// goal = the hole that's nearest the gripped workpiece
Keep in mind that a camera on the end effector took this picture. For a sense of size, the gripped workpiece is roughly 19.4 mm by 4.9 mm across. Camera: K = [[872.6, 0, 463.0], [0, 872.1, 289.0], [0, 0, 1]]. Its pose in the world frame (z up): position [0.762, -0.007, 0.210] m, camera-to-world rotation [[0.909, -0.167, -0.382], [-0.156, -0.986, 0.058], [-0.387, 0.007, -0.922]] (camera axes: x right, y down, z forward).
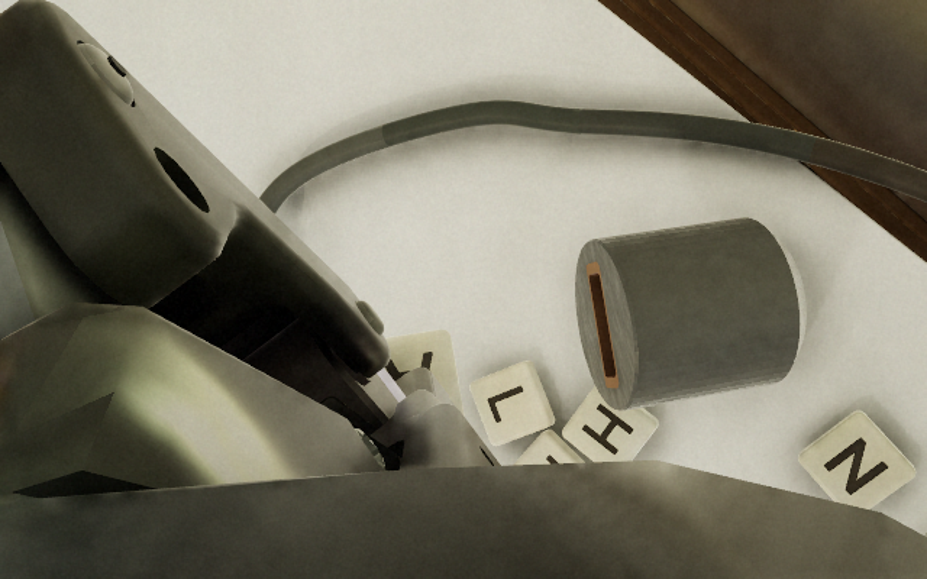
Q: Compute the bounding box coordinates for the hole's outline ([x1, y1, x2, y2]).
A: [588, 271, 616, 377]
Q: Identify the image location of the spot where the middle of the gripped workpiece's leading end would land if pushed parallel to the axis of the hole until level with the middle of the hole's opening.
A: (617, 351)
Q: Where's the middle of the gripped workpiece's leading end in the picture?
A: (455, 377)
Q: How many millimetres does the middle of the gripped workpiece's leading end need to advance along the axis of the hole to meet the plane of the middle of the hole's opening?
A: 33.3 mm
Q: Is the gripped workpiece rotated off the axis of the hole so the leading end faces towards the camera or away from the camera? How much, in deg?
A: away, 14°
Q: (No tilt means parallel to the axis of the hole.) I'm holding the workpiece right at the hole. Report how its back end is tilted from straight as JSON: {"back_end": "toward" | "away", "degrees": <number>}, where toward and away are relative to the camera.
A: {"back_end": "toward", "degrees": 14}
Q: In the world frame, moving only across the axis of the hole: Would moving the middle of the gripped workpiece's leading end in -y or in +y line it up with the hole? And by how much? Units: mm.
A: +y, 5.5 mm
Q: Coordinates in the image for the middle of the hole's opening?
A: (602, 325)
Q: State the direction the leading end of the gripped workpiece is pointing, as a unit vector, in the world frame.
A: [0.70, 0.00, -0.72]
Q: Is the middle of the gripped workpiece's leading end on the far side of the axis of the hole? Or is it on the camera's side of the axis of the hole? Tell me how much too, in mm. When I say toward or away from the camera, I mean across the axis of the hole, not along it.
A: camera's side, 7.0 mm
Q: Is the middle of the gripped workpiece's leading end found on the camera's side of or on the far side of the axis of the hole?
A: camera's side
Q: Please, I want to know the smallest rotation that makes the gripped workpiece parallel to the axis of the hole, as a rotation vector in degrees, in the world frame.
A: [0, -14, 0]
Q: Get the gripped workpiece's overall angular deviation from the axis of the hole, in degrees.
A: 14°
